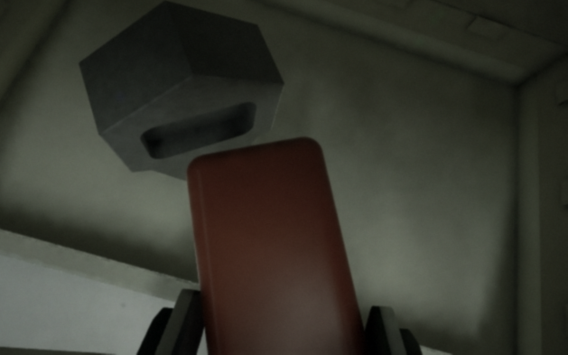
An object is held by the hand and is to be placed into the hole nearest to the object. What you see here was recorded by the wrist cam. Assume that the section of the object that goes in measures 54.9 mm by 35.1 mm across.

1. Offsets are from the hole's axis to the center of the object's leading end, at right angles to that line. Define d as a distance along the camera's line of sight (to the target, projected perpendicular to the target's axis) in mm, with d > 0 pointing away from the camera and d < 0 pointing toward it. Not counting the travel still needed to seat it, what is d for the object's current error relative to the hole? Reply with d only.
-18.2
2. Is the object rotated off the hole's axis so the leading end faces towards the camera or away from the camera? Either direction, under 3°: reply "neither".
neither
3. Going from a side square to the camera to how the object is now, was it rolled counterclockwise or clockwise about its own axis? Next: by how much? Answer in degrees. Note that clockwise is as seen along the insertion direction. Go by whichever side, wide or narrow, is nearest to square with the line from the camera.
2° counterclockwise
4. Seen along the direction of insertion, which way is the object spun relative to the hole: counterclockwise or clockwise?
It's spun counterclockwise.
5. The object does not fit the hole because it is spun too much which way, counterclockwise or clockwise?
counterclockwise
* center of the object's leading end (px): x=254, y=153
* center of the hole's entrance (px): x=202, y=132
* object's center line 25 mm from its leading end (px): x=264, y=210
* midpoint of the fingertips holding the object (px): x=287, y=299
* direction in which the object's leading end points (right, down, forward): [-0.19, -0.95, 0.24]
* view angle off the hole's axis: 65°
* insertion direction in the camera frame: [-0.38, -0.90, 0.24]
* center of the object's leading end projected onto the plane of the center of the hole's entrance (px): x=233, y=102
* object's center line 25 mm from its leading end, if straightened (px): x=275, y=206
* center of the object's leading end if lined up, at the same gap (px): x=220, y=179
